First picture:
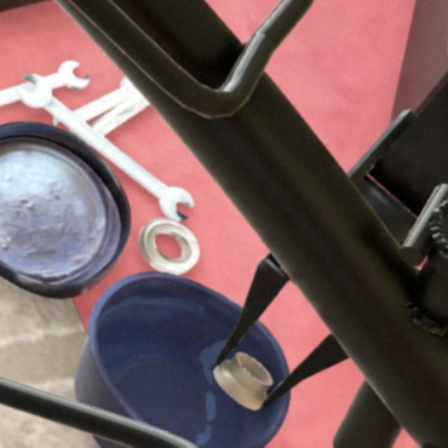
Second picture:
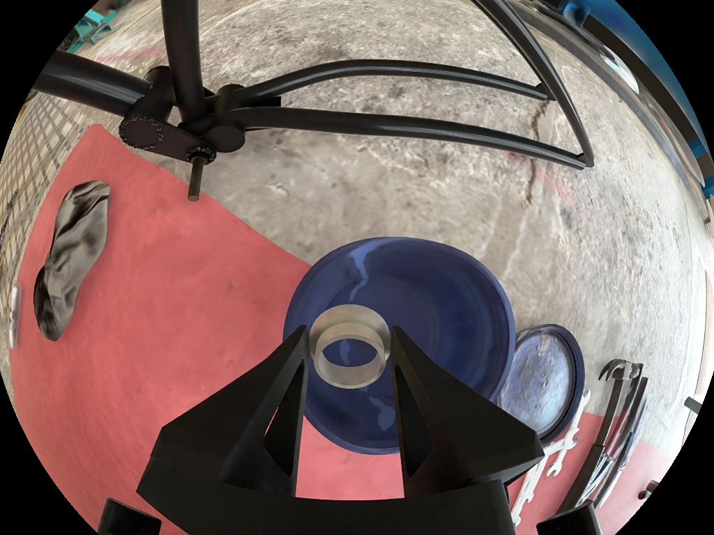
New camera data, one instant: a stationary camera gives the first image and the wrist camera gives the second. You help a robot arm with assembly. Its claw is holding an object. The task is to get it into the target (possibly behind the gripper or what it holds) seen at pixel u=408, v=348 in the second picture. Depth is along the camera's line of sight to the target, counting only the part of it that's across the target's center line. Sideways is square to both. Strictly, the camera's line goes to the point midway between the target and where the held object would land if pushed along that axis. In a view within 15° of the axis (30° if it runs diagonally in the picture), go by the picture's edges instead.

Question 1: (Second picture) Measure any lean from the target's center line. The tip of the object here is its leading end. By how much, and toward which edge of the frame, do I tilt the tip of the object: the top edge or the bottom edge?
30° toward the bottom edge
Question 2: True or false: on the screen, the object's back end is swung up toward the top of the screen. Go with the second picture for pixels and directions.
False
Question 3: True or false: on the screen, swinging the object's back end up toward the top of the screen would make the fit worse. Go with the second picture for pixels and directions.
False
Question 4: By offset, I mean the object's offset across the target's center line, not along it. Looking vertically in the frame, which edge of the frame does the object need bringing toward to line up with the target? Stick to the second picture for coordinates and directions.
The bottom edge
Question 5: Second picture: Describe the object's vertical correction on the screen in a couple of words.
Move it down
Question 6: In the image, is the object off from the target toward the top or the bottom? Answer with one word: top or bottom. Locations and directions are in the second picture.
top
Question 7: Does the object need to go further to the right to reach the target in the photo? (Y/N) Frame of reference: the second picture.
Y
